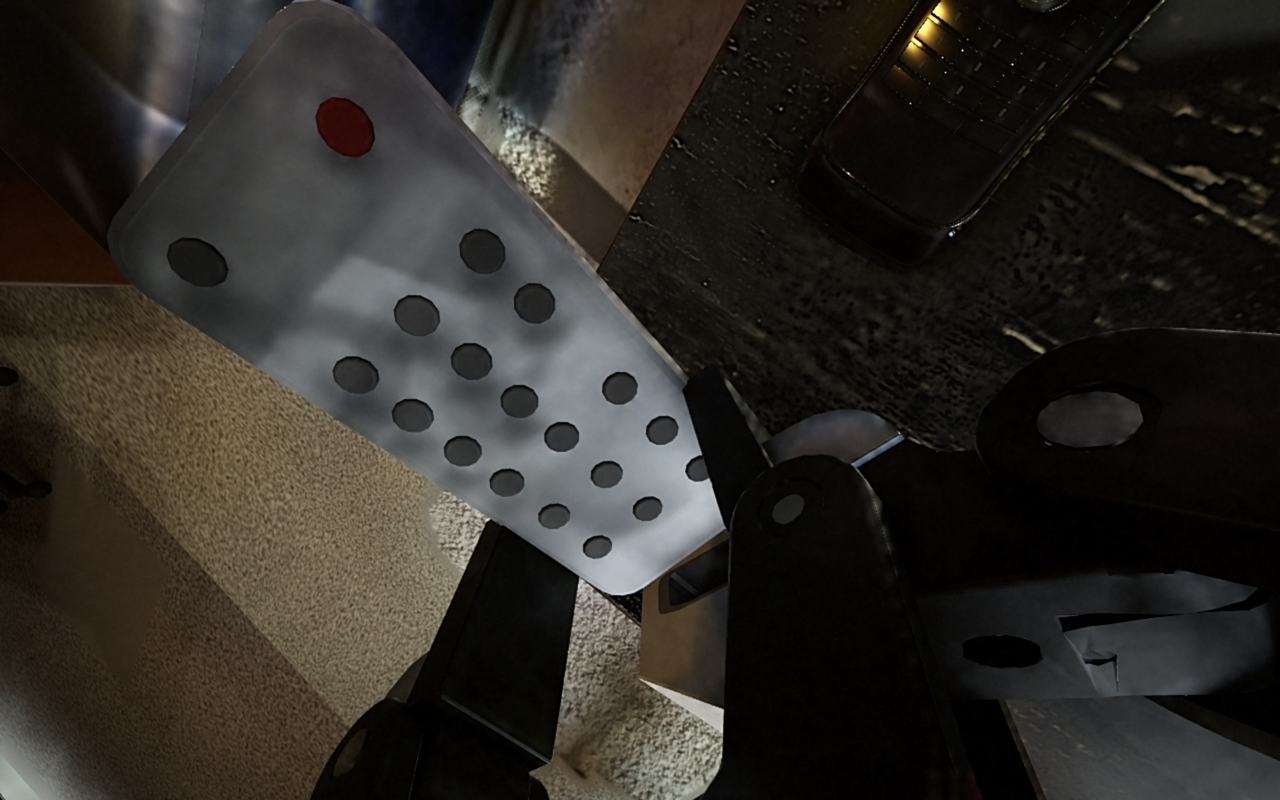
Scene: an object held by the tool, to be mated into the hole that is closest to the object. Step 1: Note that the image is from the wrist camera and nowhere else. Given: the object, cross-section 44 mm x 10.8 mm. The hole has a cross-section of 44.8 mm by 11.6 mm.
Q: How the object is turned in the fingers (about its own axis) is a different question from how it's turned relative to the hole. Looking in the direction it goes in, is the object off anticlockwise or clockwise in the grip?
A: anticlockwise
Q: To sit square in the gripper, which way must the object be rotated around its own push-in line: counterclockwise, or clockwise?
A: It must be rotated clockwise, by 6 degrees.
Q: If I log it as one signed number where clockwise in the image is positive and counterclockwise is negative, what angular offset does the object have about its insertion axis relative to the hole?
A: -11°
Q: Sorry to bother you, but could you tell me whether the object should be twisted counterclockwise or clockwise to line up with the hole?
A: Clockwise
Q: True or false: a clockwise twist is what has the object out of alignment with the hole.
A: False
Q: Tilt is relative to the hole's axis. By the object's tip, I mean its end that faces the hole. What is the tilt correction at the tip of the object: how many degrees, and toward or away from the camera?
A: 8° toward the camera
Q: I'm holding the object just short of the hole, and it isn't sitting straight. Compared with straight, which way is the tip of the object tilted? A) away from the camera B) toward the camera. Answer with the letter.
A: A
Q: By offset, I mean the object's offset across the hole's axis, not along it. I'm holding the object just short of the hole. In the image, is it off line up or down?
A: down
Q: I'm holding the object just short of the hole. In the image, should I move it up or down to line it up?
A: up
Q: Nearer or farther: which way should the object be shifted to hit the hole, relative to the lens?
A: Farther
